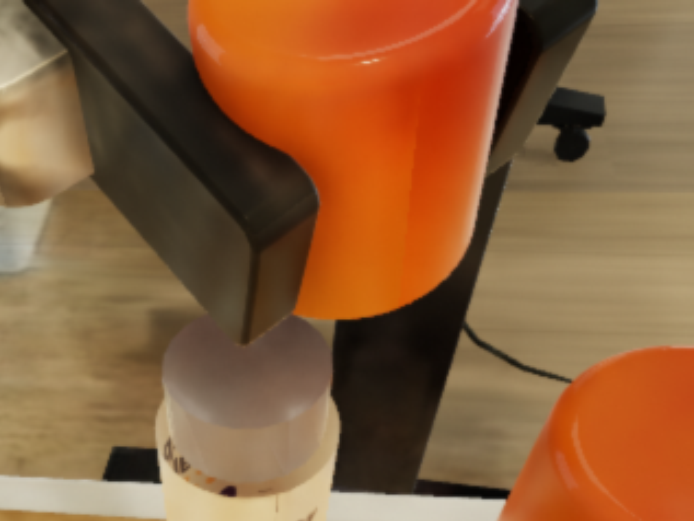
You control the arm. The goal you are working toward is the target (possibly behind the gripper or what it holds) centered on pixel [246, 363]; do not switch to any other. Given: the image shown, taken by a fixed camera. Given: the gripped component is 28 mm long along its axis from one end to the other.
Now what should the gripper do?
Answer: Tilt the gripped component's upper end 6° right and 10° away from the camera, pivoting on its leading end. Move the gripped component 10 mm left and 4 mm toward the camera. Then slide it straight on.
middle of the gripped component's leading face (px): [344, 223]
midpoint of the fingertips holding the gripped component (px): [404, 189]
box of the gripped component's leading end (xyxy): [223, 134, 473, 322]
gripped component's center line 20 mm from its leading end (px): [345, 54]
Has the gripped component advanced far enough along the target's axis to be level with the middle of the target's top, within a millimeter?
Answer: no
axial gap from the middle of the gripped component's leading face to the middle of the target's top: 17 mm
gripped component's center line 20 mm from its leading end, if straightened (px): [368, 29]
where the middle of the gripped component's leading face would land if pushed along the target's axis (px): [329, 340]
